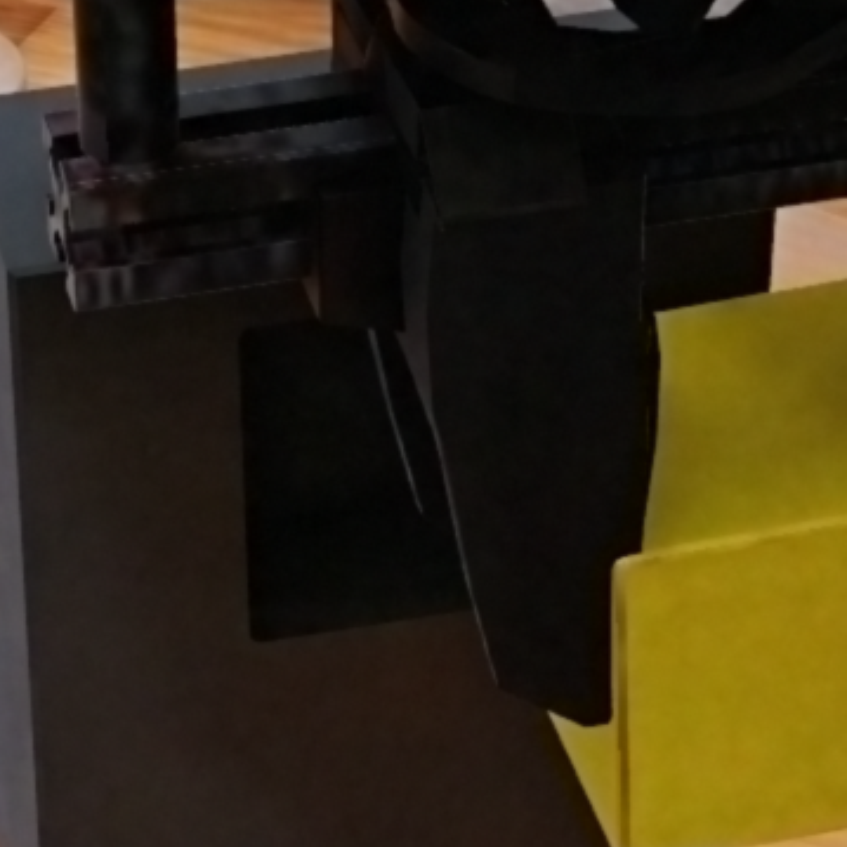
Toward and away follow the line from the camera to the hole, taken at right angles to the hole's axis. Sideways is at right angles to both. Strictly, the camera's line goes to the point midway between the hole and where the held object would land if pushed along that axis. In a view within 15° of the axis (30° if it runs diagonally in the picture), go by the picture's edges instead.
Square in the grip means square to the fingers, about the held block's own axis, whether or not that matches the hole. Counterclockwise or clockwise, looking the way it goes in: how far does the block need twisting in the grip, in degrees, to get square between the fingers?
clockwise, 2.0 degrees

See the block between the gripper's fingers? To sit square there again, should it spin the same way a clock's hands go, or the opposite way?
It should spin the same way as a clock's hands, by 2.0°.

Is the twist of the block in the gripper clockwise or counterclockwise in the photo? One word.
counterclockwise

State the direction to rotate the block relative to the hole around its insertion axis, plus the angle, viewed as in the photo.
clockwise, 2.5°

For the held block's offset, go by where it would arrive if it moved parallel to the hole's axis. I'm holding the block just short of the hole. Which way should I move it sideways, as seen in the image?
Left.
